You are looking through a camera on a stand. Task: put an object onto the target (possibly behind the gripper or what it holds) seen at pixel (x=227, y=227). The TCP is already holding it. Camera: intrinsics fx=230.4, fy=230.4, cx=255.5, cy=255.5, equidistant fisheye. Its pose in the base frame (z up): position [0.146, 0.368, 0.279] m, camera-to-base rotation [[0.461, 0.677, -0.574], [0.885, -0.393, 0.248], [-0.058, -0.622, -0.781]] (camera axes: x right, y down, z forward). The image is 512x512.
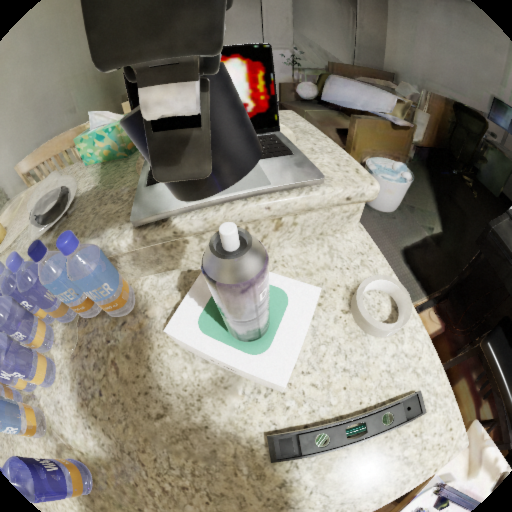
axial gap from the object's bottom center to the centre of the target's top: 44.4 mm

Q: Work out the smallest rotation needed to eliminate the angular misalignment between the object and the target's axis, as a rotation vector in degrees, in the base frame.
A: [-16, 6, 0]

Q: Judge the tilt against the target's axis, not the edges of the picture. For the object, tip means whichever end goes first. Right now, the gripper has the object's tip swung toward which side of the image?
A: Right

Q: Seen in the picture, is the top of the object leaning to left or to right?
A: left
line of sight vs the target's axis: 47°
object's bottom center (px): (215,166)
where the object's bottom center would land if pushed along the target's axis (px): (227,227)
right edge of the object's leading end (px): (261,145)
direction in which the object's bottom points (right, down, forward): [0.35, 0.55, 0.76]

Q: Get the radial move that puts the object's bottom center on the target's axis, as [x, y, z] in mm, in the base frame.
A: [-0.4, 0.3, 0.0]
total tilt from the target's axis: 17°
